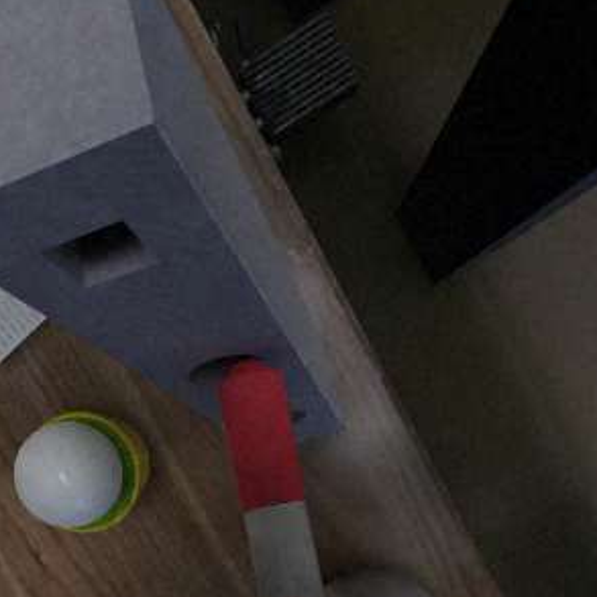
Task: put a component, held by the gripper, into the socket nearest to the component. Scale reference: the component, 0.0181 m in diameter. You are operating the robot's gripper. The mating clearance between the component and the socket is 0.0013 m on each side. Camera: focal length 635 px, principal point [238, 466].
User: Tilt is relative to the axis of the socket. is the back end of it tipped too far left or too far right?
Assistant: left

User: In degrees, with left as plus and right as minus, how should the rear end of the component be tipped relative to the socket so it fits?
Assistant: -2°

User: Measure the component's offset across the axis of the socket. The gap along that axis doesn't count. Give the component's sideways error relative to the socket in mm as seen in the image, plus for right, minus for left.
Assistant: +5.8 mm

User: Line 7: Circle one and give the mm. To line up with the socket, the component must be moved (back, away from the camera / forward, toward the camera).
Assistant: Back, away from the camera, 3.9 mm

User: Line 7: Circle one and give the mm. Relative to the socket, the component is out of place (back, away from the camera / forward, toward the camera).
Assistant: Forward, toward the camera, 3.9 mm
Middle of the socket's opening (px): [225, 370]
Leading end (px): [246, 366]
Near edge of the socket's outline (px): [221, 357]
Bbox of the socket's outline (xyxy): [187, 354, 262, 385]
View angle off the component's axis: 70°
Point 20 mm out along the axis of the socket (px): [241, 440]
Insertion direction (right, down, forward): [-0.21, -0.96, 0.19]
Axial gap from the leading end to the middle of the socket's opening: 1.5 mm
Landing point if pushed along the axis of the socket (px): [245, 360]
